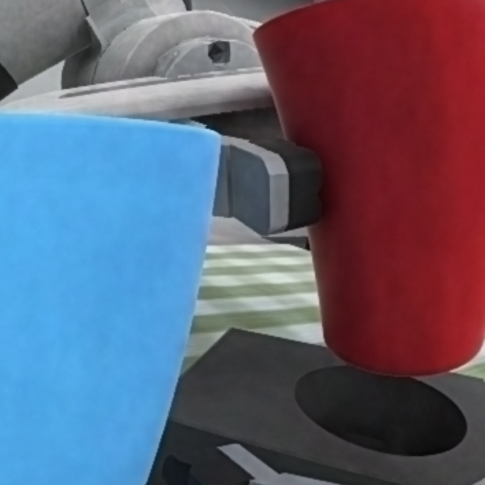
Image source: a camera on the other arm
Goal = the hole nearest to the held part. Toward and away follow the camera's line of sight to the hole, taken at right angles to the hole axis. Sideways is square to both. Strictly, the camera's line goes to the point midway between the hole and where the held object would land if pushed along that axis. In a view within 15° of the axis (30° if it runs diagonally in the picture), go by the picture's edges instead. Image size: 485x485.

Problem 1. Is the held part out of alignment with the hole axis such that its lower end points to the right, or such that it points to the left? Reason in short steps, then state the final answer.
Lower end at (403, 339)
50 mm back along its center line: (398, 145)
If it were straight, that would be at (425, 145)
The difference has a component of 27.2 px to the left
At about 3.63 px/mm, that's 27.2 / 3.63 = 7.5 mm
Its rear end leans asin(7.5 / 50) = 9° that way, so its lower end points to the right
Answer: Right
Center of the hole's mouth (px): (382, 404)
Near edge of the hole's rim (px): (367, 448)
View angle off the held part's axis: 67°
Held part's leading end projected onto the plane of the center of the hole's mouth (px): (387, 403)
